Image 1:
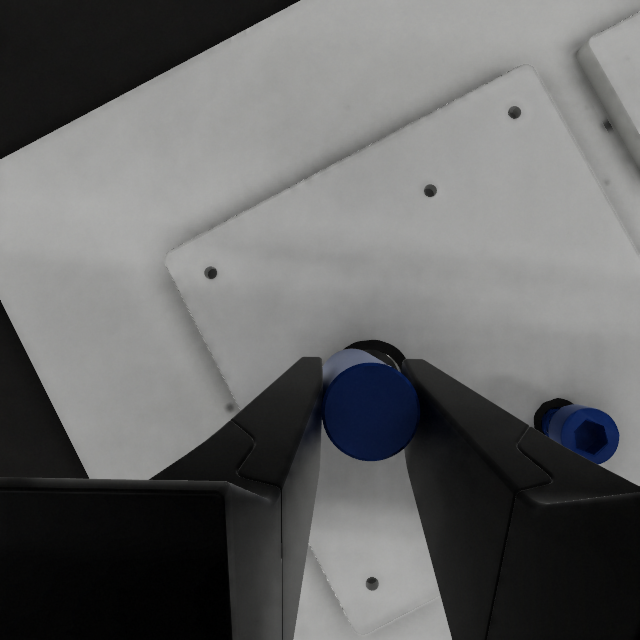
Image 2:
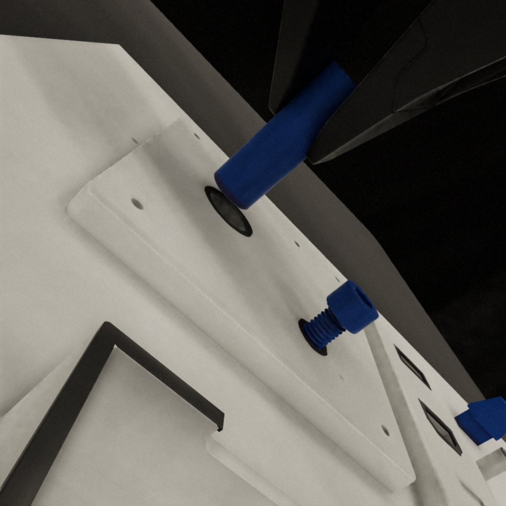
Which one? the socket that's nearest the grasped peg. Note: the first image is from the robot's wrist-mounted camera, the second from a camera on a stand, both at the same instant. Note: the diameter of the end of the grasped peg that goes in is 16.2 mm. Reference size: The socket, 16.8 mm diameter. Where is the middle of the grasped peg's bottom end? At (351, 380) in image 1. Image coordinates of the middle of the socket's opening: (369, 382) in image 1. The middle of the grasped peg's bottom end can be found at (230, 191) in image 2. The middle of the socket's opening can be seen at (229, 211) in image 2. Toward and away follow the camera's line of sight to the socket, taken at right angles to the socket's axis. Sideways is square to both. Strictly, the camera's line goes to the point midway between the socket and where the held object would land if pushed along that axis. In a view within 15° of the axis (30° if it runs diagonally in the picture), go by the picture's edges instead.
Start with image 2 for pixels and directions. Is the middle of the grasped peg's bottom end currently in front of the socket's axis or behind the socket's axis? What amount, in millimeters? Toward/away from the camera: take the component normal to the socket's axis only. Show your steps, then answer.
Leading end at (230, 191), socket at (229, 211)
Gap along the axis ≈ 4.2 mm
Pushed straight in, it lands at (221, 200)
Its miss has a component of 1.9 px away from the viewer
Scale that way ≈ 0.83 px/mm
Offset = 1.9 / 0.83 = 2.3 mm
Answer: 2.3 mm behind

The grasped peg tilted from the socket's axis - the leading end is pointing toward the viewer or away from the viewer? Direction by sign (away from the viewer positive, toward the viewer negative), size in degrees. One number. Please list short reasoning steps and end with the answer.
If it were straight, the grasped peg would be seen about 76° from end-on
It's seen about 73° from end-on
Its back end leans 76 - 73 = 3° toward the viewer, so its leading end points away from the viewer
Answer: 3

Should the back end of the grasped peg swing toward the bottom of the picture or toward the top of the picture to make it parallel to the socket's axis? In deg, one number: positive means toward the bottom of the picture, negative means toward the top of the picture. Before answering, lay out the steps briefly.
Leading end at (230, 191)
30 mm back along its center line: (299, 129)
If it were straight, that would be at (298, 127)
The difference has a component of 2.2 px toward the bottom of the picture
At about 3.26 px/mm, that's 2.2 / 3.26 = 0.7 mm
Its back end leans asin(0.7 / 30) = 1° that way, so its leading end points toward the top of the picture
Answer: -1
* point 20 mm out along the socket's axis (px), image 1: (375, 389)
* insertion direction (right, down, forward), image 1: [0.03, 0.04, 1.00]
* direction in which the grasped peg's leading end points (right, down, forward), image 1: [-0.01, 0.01, 1.00]
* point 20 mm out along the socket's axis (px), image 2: (273, 169)
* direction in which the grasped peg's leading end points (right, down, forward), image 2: [-0.73, 0.60, 0.33]
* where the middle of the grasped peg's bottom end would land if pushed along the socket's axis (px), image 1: (351, 379)
